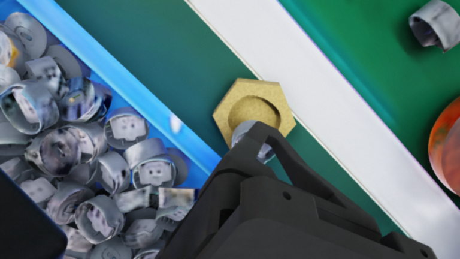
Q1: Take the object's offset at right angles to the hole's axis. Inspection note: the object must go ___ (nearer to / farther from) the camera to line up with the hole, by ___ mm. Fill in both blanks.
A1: Nearer to, 9 mm
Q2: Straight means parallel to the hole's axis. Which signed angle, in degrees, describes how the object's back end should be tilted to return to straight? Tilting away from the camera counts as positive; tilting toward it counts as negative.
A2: -12°
